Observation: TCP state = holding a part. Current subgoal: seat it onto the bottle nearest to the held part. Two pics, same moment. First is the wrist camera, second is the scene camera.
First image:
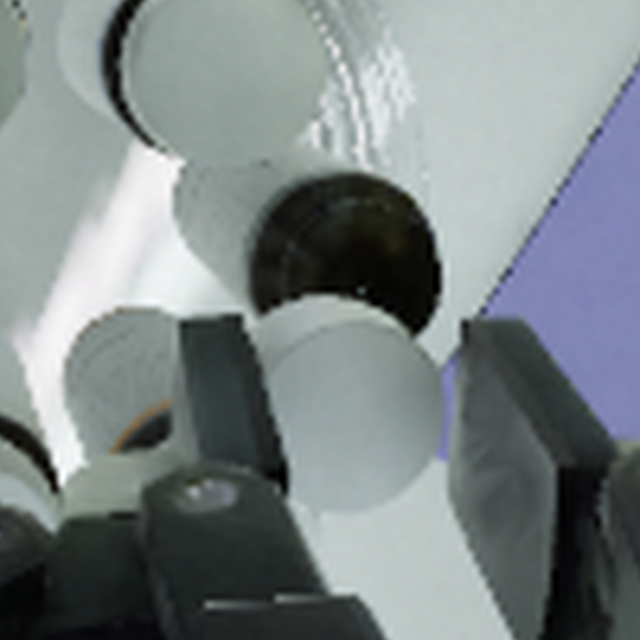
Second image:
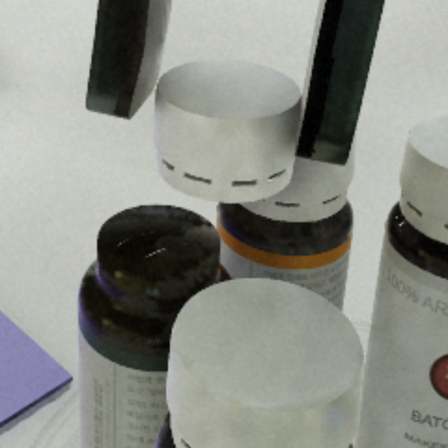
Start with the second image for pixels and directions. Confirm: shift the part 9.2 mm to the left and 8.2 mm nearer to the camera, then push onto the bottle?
Yes. It's already straight, so go ahead.
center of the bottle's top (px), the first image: (368, 285)
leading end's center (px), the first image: (317, 386)
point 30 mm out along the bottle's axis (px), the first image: (452, 344)
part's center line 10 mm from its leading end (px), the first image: (341, 411)
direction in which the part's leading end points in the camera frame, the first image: [-0.12, -0.09, 0.99]
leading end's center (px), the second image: (224, 166)
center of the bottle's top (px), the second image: (158, 238)
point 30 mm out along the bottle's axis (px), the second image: (164, 51)
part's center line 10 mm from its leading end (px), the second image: (227, 107)
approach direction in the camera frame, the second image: [-0.02, 0.93, 0.37]
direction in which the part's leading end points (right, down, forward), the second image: [-0.02, 0.93, 0.36]
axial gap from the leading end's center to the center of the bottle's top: 8.0 mm
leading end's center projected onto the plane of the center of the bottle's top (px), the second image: (221, 210)
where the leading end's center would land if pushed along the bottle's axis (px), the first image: (300, 369)
